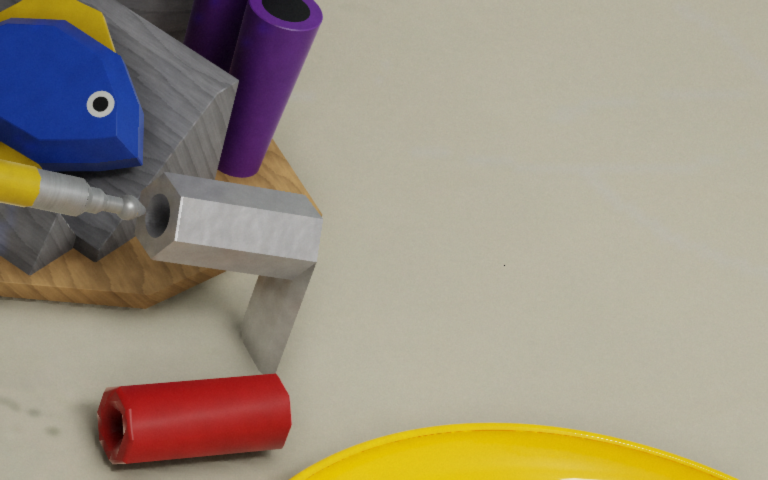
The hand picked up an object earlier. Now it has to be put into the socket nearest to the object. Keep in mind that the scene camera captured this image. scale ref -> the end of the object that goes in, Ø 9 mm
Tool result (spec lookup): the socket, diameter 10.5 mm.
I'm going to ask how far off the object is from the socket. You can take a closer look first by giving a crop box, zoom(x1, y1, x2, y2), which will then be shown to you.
zoom(50, 110, 230, 290)
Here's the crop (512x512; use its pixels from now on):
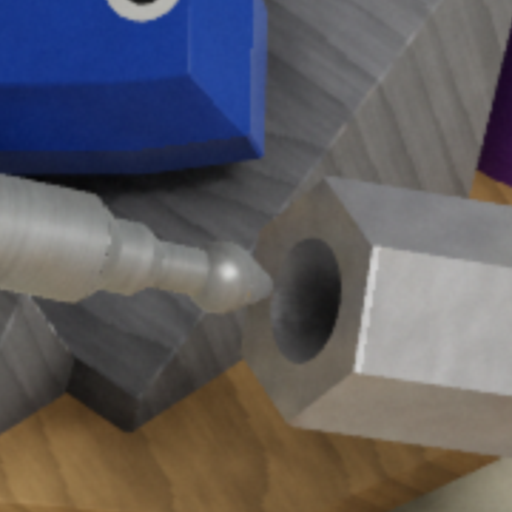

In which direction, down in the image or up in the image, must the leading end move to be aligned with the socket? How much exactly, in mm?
down, 0.6 mm

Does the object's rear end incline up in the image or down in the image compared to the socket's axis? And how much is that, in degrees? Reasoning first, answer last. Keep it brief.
Leading end at [267, 287]
10 mm back along its center line: [162, 265]
If it were straight, that would be at [164, 271]
The difference has a component of 5.7 px up in the image
At about 12.34 px/mm, that's 5.7 / 12.34 = 0.5 mm
Its rear end leans asin(0.5 / 10) = 3° that way, so its leading end points down in the image
Final answer: up, 3°

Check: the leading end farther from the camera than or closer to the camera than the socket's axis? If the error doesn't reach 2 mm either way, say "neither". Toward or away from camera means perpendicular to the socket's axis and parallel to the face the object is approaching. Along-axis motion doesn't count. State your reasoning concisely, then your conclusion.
Leading end at [267, 287], socket at [305, 300]
Gap along the axis ≈ 6.2 mm
Pushed straight in, it lands at [331, 297]
Its miss has a component of 24.6 px closer to the camera
Scale that way ≈ 6.53 px/mm
Offset = 24.6 / 6.53 = 3.8 mm
Final answer: closer
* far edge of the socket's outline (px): [272, 295]
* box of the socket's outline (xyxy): [270, 237, 341, 363]
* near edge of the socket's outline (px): [339, 305]
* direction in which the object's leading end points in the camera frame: [0.81, 0.17, 0.56]
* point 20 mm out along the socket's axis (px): [99, 268]
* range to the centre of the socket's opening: 70.8 cm
